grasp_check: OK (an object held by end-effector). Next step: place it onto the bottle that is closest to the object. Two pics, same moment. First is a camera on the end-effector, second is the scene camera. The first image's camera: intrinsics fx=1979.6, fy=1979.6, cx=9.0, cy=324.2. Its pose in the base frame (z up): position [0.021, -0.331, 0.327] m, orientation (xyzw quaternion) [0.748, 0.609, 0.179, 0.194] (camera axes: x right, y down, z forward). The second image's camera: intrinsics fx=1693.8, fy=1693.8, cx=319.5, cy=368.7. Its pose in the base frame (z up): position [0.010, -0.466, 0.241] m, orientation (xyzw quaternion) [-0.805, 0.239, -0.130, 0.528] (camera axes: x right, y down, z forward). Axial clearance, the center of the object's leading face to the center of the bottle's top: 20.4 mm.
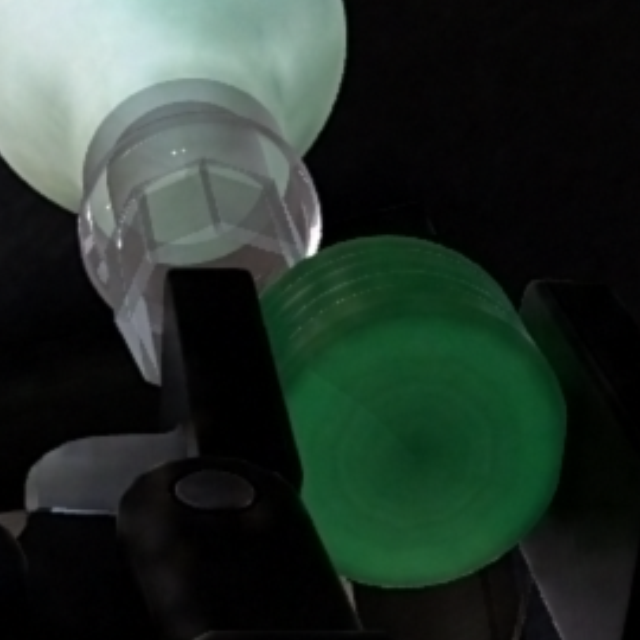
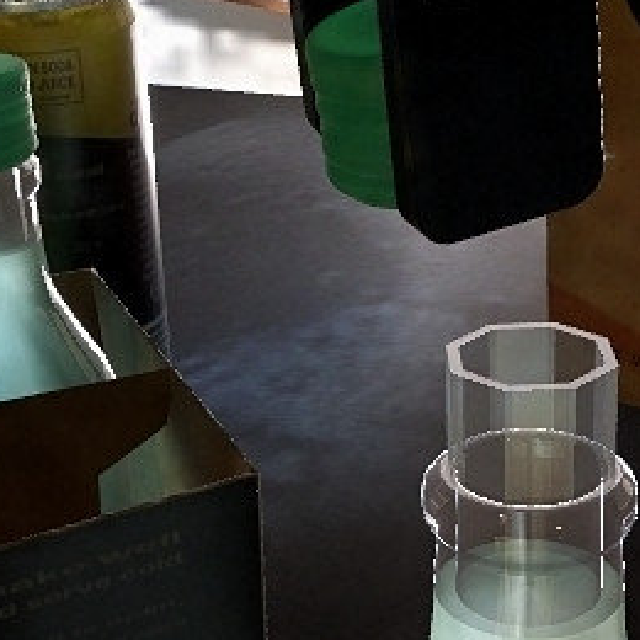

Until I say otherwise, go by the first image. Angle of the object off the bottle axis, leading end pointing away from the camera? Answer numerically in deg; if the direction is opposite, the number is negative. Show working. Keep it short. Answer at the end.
If it were straight, the object would be seen about 34° from end-on
It's seen about 24° from end-on
Its rear end leans 34 - 24 = 10° toward the camera, so its leading end points away from the camera
So: +10

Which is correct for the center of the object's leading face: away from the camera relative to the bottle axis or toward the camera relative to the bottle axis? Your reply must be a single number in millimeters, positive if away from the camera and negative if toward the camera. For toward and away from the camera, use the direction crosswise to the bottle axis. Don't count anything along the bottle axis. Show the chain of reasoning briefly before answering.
The first image: leading end at (373, 368), bottle at (220, 314)
The second image: leading end at (439, 167), bottle at (530, 355)
Let g be the gap along the axis, d the offset away from the first image's camera, and s the offset to the right in the first image
s ≈ 12.0 mm
In the first image it looks 7.6 mm out along the axis: 0.52 g + 0.85 d - 0.05 s = 7.6
In the second image it looks 21.3 mm out along the axis: 0.92 g + 0.29 d + 0.28 s = 21.3
Solving: g = 20.4 mm, d = -2.8 mm
So: -2.8

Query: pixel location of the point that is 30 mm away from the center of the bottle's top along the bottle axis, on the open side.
(264, 494)

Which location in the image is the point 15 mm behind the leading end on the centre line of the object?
(406, 438)

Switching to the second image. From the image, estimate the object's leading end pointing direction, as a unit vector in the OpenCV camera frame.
[0.19, 0.86, 0.48]

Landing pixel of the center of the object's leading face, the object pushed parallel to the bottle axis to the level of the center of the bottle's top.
(442, 332)

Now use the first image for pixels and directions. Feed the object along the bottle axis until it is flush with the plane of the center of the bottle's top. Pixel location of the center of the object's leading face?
(333, 255)

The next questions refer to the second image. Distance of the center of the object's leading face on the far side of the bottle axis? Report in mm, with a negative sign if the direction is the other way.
+6.8

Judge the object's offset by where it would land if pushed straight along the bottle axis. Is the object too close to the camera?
No.
